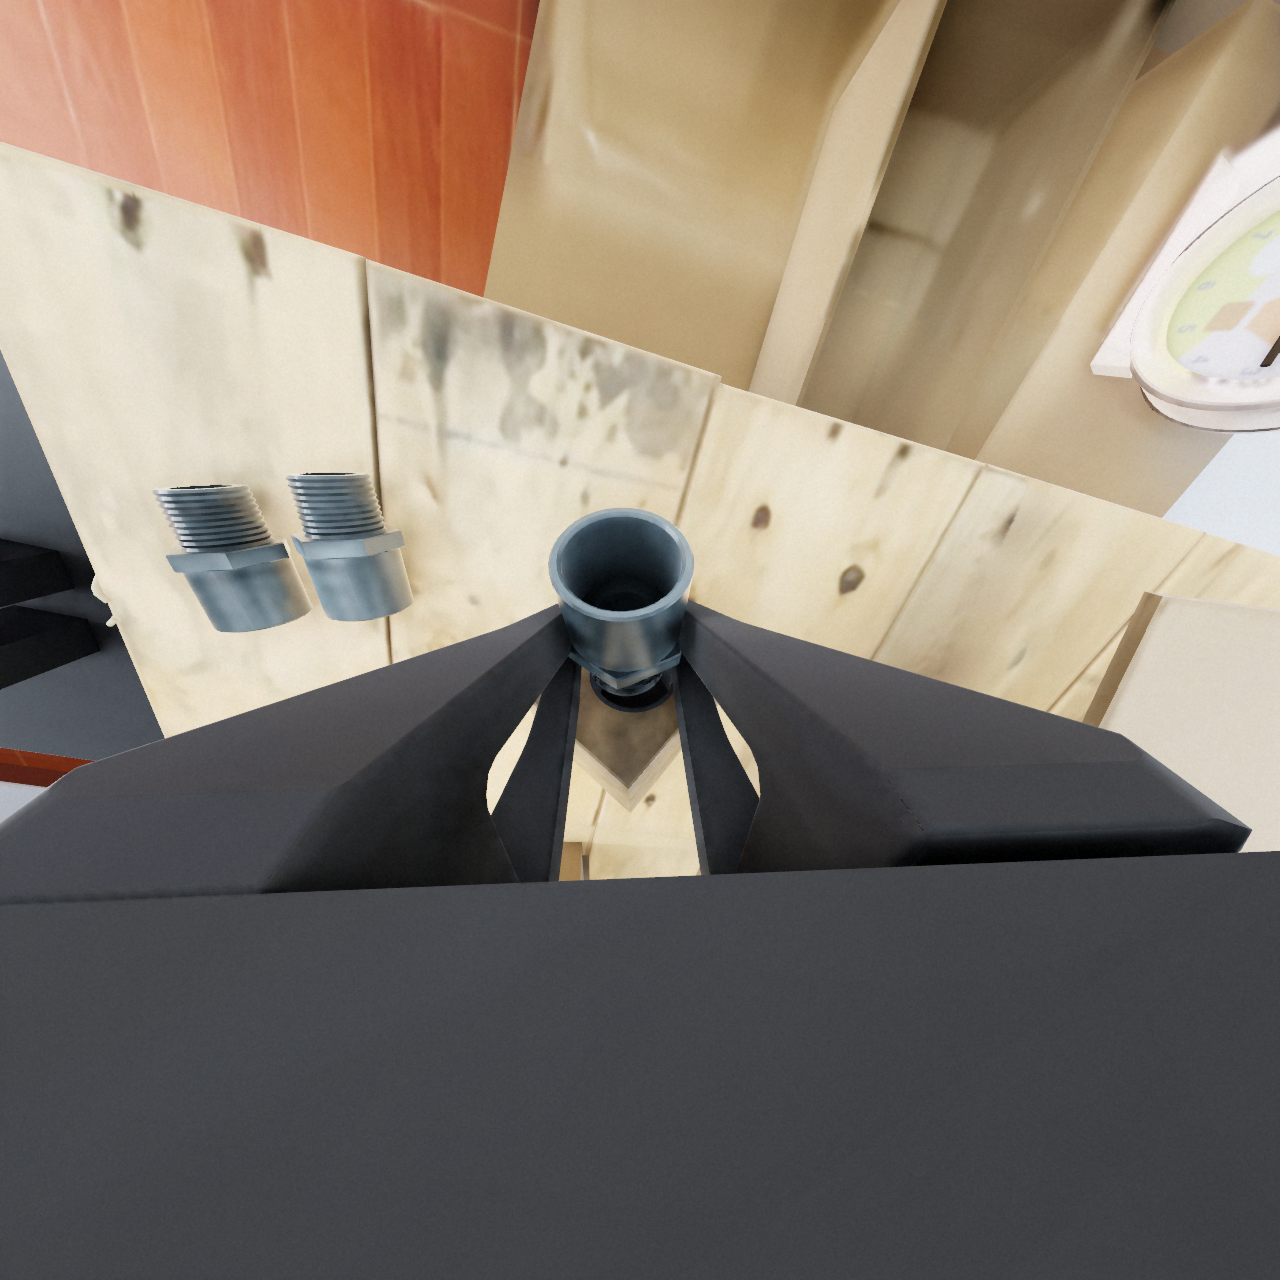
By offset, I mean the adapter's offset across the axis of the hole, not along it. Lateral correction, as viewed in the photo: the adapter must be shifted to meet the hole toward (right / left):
Right
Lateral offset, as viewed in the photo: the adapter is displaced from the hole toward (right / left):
Left
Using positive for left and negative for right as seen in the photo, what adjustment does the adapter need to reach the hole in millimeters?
-2 mm
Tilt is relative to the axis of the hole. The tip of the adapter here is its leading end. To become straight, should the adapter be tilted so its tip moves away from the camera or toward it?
It should be tilted so its tip moves toward the camera.
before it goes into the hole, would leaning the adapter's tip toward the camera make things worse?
no
